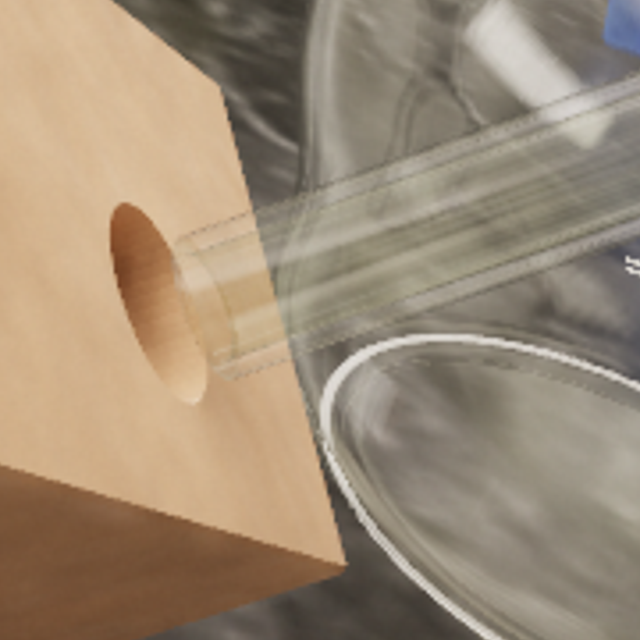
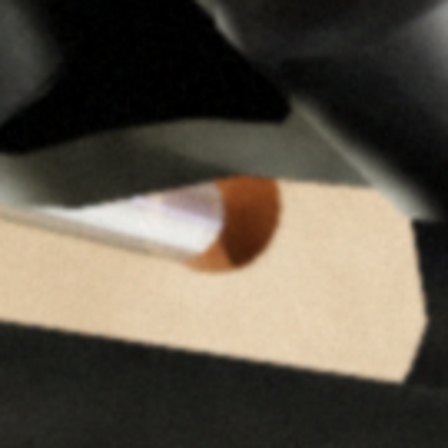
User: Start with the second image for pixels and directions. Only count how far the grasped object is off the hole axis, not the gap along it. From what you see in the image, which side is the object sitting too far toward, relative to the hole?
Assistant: The left
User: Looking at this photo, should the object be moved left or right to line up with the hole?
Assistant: It should be moved right.
